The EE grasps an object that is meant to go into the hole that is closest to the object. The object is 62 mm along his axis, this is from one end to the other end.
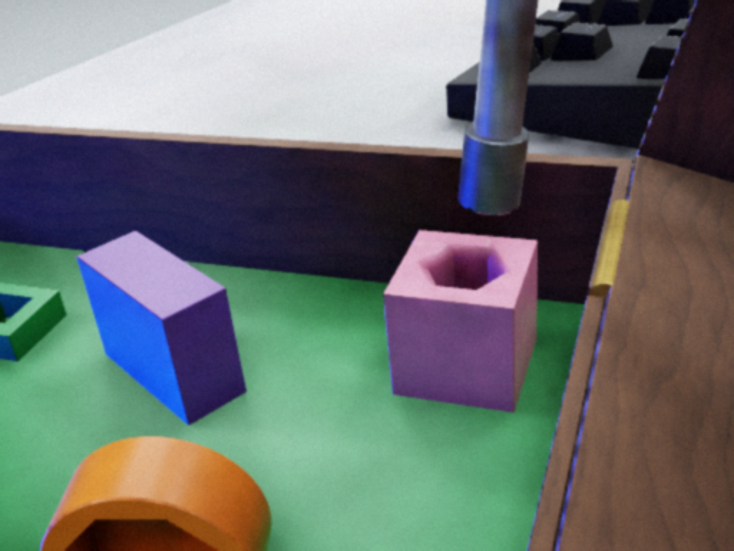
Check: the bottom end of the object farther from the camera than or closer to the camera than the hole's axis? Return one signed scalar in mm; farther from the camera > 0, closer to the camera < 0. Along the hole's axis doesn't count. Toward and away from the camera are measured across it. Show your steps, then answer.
Leading end at (488, 201), hole at (462, 265)
Gap along the axis ≈ 18.3 mm
Pushed straight in, it lands at (490, 284)
Its miss has a component of 19.9 px closer to the camera
Scale that way ≈ 2.68 px/mm
Offset = 19.9 / 2.68 = 7.4 mm
Answer: -7.4
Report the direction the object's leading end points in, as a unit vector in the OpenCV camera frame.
[-0.03, 0.85, 0.52]
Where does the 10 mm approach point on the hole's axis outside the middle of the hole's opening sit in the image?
(460, 222)
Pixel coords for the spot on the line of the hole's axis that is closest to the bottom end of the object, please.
(459, 184)
